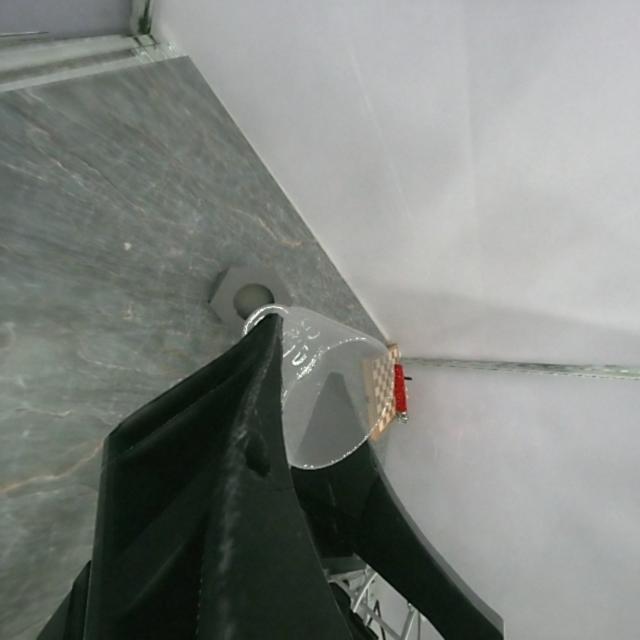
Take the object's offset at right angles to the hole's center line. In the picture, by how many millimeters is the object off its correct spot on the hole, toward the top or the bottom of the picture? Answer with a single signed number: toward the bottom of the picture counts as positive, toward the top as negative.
+5.2 mm
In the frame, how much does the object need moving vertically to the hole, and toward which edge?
5.2 mm, toward the top edge
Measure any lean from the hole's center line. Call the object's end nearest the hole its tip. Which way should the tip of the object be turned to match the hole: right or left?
Right
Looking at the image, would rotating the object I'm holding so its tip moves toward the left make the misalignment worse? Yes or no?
Yes
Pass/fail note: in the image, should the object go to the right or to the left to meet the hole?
To the left
